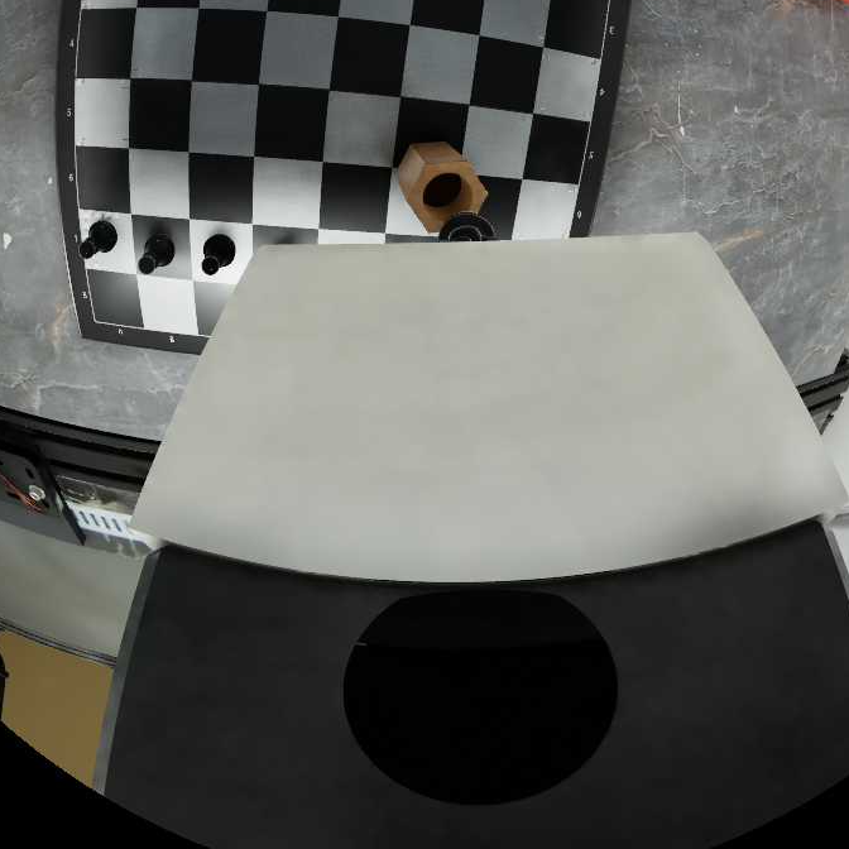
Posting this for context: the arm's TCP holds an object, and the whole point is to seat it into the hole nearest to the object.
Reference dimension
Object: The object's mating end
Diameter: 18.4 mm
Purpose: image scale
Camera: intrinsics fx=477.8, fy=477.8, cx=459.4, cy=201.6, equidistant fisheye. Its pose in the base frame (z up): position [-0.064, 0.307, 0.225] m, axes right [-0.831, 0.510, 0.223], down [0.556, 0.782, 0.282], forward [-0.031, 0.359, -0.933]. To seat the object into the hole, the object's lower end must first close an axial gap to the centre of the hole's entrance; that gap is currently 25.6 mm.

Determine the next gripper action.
Swing the object's back end 12° to the right and 5° toward the top of the picture, pivoting on its leading end. Shift the object 1 mm to the left and 6 mm toward the top of the picture. Then slide it straight in.

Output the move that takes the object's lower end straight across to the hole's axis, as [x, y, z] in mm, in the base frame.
[-2.1, -5.2, 0.0]

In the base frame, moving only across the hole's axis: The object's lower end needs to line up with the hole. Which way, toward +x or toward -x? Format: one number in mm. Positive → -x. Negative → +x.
2

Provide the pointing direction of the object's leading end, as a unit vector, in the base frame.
[-0.22, 0.04, -0.97]

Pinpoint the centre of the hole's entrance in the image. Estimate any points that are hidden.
[448, 197]

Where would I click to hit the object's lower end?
[466, 235]

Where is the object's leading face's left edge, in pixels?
[439, 234]

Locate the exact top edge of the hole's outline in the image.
[447, 172]

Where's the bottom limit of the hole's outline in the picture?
[448, 221]

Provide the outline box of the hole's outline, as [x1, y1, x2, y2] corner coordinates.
[422, 172, 472, 221]

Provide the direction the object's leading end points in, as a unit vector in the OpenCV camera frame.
[-0.01, -0.37, 0.93]

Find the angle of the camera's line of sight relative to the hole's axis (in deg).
20

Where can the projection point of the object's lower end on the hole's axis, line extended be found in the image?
[463, 219]

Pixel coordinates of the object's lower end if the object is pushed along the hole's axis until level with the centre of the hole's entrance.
[450, 211]
